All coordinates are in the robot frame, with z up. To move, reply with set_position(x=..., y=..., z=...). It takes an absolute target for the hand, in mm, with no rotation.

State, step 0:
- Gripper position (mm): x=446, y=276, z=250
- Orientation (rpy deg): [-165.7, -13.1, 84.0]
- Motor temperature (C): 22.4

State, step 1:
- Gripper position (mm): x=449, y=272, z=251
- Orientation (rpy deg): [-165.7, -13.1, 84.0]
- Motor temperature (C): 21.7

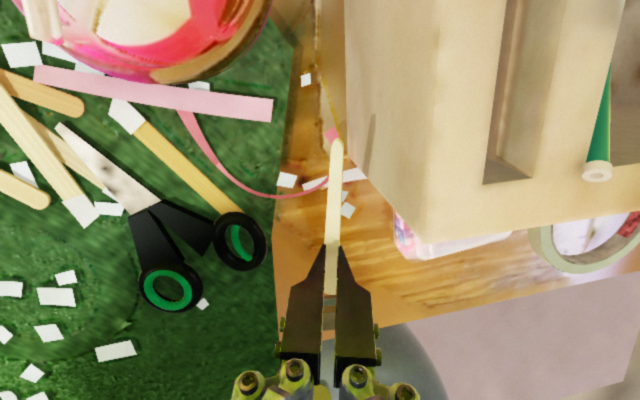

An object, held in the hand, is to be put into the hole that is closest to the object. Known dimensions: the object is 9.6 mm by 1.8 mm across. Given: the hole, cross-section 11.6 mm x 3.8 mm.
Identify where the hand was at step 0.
x=446, y=276, z=250
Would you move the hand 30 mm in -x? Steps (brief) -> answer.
Now at x=449, y=272, z=251
Move by x=-30, y=0, z=0
x: 449 - 30 = 419
y: 272 + 0 = 272
z: 251 + 0 = 251
=> set_position(x=419, y=272, z=251)
